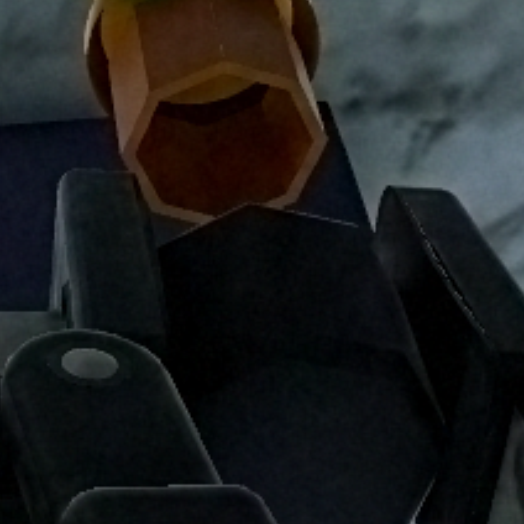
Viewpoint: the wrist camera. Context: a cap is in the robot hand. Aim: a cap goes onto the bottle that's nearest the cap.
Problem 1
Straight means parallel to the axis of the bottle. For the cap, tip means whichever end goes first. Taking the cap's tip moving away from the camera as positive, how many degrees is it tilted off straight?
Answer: 4°
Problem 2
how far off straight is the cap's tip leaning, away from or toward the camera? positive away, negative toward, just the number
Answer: +4°
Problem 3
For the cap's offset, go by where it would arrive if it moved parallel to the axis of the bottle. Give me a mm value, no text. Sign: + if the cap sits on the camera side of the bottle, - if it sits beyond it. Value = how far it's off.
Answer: 1.0
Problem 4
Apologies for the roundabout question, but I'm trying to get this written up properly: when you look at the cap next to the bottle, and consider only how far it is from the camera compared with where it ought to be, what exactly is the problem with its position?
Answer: It's too close to the camera
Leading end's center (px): [256, 314]
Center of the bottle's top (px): [224, 148]
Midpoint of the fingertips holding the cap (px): [240, 267]
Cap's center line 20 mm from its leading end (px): [290, 458]
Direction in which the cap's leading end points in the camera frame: [-0.02, -0.52, 0.85]
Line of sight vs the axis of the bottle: 36 deg
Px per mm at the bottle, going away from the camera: 7.6
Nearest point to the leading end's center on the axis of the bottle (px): [263, 321]
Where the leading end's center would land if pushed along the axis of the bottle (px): [217, 141]
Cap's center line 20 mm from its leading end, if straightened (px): [290, 470]
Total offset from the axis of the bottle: 1.2 mm
